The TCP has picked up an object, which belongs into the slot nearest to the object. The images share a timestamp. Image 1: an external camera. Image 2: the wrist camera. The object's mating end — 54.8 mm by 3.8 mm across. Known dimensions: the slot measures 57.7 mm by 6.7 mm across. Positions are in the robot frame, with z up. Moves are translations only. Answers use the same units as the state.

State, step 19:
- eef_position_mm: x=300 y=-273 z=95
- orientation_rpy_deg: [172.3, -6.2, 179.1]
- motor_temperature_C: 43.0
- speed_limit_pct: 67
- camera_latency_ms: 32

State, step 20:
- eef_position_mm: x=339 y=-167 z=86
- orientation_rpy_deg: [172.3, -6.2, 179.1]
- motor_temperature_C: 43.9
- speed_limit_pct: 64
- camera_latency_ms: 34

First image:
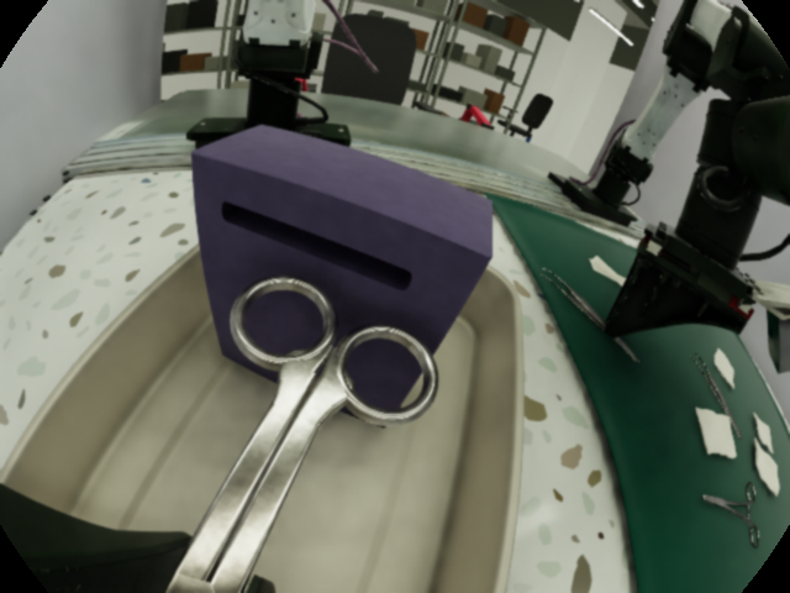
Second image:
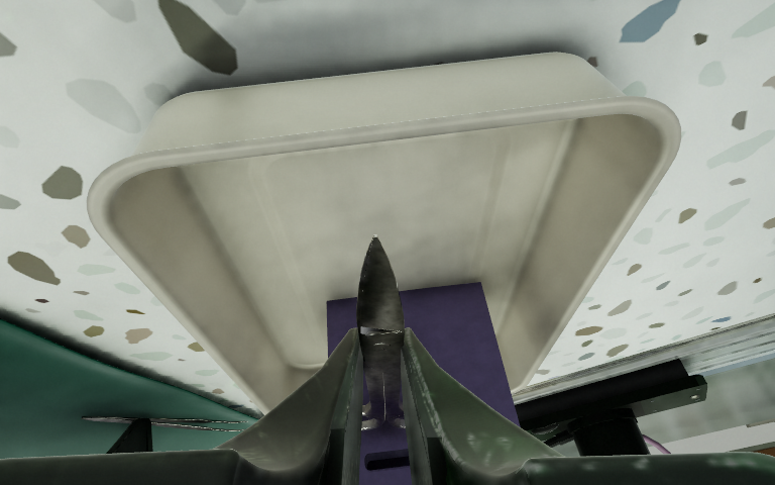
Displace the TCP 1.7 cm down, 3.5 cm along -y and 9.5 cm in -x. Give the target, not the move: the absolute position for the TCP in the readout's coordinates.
x=244 y=-202 z=69
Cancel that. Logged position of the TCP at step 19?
x=300 y=-273 z=95
